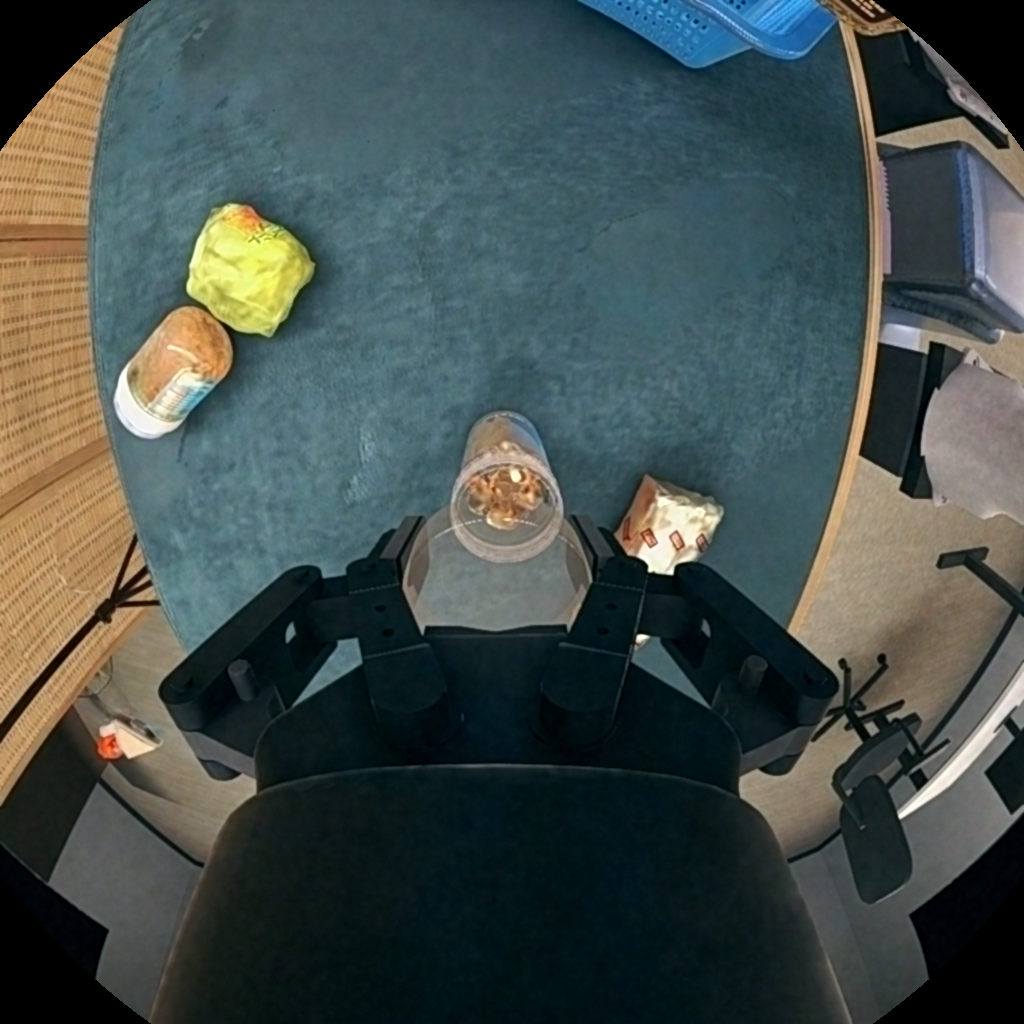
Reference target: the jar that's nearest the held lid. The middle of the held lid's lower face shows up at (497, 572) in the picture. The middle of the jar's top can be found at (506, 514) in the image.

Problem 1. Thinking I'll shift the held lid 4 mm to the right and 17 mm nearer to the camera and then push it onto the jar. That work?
Not yet. That move goes the wrong way. Move the held lid 4 mm to the right and 17 mm further from the camera. Then push it straight on.

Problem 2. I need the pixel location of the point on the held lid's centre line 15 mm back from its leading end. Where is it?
(497, 602)

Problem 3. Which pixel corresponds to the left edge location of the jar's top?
(449, 516)

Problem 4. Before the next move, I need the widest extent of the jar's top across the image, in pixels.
114 px

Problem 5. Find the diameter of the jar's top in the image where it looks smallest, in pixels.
102 px

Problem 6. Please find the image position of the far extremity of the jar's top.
(507, 563)

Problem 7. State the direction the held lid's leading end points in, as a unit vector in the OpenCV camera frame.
[-0.04, -0.44, 0.90]

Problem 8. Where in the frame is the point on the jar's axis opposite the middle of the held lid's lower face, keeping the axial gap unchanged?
(511, 613)

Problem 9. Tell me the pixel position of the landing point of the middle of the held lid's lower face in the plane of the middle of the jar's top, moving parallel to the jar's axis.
(497, 482)
